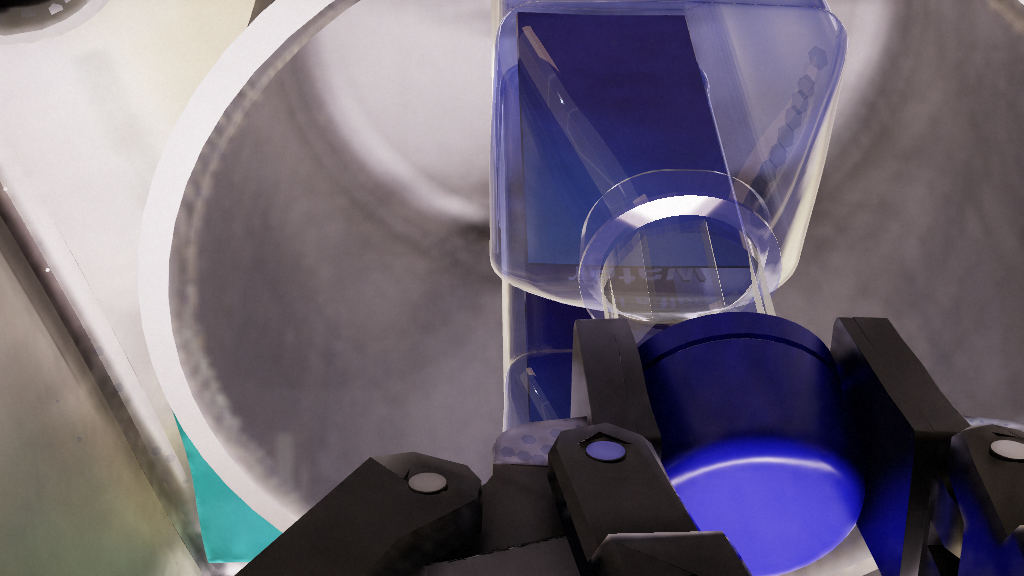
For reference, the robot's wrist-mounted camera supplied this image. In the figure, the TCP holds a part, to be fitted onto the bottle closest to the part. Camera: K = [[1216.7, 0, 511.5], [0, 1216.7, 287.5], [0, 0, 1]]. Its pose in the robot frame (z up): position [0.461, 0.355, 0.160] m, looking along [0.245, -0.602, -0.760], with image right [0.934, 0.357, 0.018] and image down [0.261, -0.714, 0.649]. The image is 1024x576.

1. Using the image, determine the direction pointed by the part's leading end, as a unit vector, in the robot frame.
[0.00, 0.04, -1.00]

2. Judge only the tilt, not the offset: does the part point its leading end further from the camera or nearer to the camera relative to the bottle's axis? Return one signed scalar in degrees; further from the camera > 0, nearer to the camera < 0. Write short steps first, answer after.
If it were straight, the part would be seen about 46° from end-on
It's seen about 49° from end-on
Its back end leans 49 - 46 = 3° further from the camera, so its leading end points nearer to the camera
Answer: -3

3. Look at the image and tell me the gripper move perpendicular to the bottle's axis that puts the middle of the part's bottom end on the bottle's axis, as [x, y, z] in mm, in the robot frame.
[-2.5, -1.8, 0.0]

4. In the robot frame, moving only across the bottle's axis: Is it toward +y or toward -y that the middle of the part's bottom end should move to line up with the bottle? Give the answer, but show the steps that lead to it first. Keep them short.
Move to the right ≈ -3.1 mm, along [0.82, 0.57, 0.00]
Move further from the camera ≈ 0.0 mm, along [0.57, -0.82, 0.00]
y: -3.1 × 0.57 + 0.0 × -0.82 = -1.8 mm
Answer: -y

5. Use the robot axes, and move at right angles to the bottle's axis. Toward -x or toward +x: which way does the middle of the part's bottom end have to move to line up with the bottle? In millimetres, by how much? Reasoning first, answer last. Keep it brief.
Move to the right ≈ -3.1 mm, along [0.82, 0.57, 0.00]
Move further from the camera ≈ 0.0 mm, along [0.57, -0.82, 0.00]
x: -3.1 × 0.82 + 0.0 × 0.57 = -2.5 mm
Answer: -x, 2.5 mm

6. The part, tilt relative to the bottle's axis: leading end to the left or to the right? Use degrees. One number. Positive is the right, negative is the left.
1

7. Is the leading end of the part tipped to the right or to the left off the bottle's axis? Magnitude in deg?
right, 1°

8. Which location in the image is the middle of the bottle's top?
(697, 370)

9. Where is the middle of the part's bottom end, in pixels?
(724, 392)

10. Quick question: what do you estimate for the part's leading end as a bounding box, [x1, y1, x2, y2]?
[613, 311, 837, 463]

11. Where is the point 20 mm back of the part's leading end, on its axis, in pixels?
(745, 506)

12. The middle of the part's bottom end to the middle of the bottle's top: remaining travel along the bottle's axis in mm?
5.2 mm

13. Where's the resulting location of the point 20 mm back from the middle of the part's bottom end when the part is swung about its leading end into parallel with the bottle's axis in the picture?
(747, 502)

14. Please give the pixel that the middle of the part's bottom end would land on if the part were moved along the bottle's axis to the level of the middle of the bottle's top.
(719, 366)

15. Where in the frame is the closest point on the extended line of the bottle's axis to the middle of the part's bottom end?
(702, 396)
